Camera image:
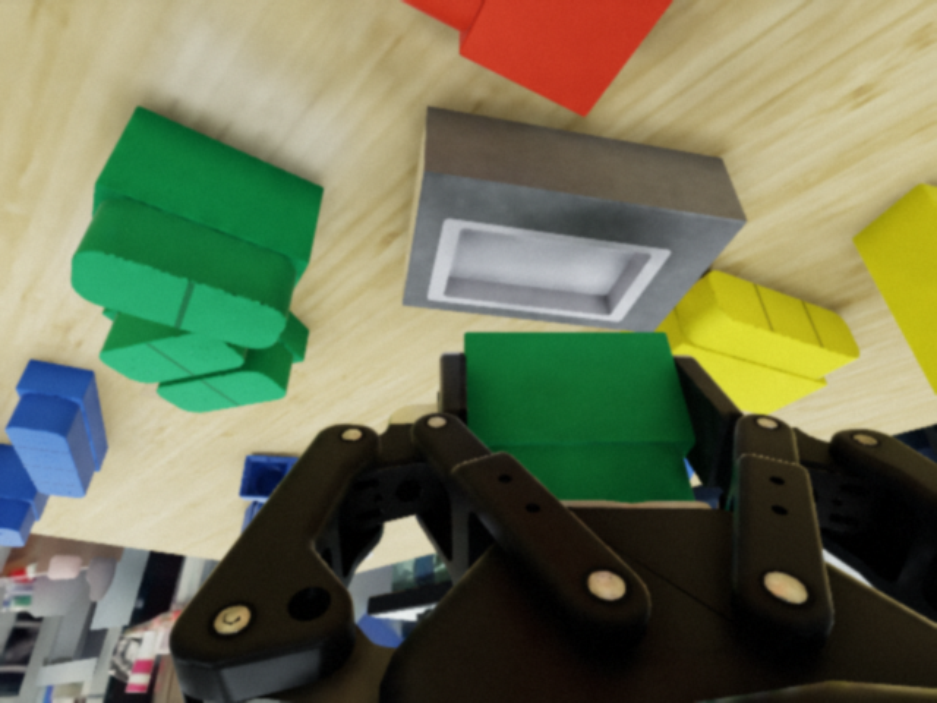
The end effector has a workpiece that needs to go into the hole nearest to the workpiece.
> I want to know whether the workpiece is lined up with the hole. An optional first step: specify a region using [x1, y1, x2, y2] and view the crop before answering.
[380, 130, 750, 500]
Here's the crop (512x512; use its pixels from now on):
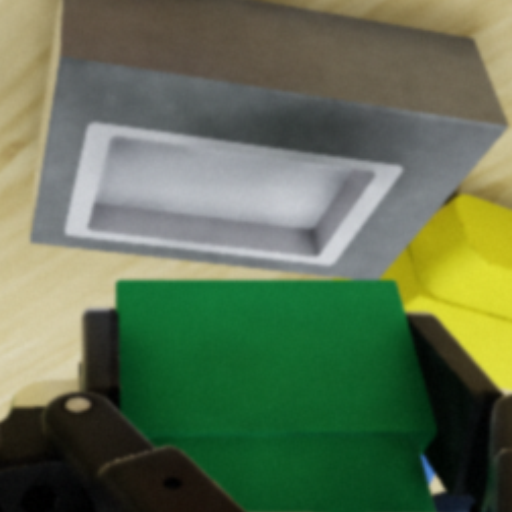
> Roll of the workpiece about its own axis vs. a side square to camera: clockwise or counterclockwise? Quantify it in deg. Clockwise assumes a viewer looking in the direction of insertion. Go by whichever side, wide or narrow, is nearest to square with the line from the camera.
clockwise, 13°
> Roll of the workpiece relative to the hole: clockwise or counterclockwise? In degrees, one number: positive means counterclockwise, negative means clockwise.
10
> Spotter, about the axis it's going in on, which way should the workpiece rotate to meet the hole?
Clockwise
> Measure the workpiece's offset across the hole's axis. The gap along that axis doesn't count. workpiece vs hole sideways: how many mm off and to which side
2 mm, right
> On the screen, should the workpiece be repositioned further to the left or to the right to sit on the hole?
It should be repositioned further to the left.
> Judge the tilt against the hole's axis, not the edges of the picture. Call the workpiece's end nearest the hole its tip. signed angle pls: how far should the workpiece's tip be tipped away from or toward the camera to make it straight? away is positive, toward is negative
-4°
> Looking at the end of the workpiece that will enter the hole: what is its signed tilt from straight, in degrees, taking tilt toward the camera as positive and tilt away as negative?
-4°
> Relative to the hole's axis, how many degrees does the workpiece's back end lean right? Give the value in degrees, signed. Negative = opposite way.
1
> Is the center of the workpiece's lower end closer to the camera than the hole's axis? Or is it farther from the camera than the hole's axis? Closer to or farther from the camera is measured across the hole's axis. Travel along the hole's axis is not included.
farther
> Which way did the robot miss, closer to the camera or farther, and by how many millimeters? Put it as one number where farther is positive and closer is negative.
+1 mm
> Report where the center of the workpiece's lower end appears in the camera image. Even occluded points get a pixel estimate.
[246, 320]
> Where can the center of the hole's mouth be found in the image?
[225, 202]
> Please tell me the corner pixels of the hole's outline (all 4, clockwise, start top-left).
[111, 134], [377, 172], [318, 257], [86, 230]
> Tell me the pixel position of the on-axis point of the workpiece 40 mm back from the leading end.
[268, 477]
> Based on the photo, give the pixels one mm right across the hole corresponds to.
3.8
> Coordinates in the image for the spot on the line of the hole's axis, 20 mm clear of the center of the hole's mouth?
[232, 264]
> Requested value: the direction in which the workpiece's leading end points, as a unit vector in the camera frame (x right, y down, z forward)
[-0.01, -0.80, 0.60]
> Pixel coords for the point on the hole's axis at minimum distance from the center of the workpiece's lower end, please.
[238, 317]
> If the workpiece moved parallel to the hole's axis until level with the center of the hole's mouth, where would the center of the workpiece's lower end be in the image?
[233, 205]
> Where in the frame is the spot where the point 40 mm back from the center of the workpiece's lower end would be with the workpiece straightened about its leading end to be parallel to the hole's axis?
[266, 482]
